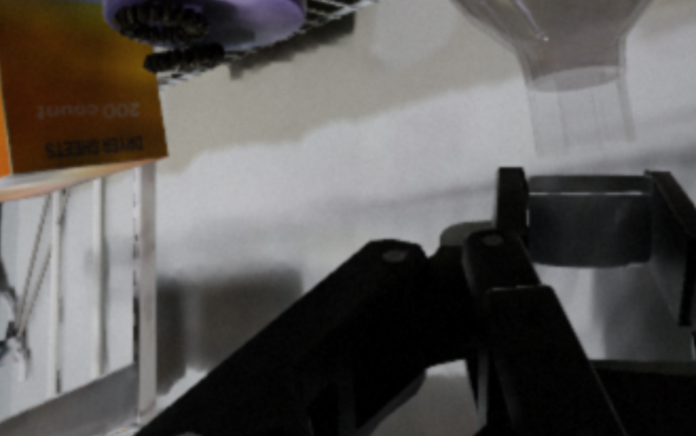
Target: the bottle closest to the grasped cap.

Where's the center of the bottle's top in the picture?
(585, 150)
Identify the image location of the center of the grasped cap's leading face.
(589, 176)
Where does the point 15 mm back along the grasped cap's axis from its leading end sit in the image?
(590, 238)
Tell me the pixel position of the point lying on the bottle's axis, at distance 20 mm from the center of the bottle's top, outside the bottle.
(598, 230)
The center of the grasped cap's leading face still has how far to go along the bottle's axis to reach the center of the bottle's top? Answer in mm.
6.7 mm
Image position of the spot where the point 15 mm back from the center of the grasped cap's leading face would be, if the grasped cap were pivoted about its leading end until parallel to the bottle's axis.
(598, 238)
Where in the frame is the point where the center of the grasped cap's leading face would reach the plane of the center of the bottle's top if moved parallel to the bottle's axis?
(585, 150)
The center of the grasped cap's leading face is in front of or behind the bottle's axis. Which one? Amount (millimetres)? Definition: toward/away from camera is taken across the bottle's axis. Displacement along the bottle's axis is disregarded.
Hard to tell from this view: somewhere between 20.0 mm in front and 4.0 mm behind. I'd look again from closer, or from another side.
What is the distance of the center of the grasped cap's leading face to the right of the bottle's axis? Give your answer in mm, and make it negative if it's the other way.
-0.2
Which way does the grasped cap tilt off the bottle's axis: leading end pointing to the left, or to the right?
right
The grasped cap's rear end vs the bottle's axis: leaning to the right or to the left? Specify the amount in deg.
8 degrees left
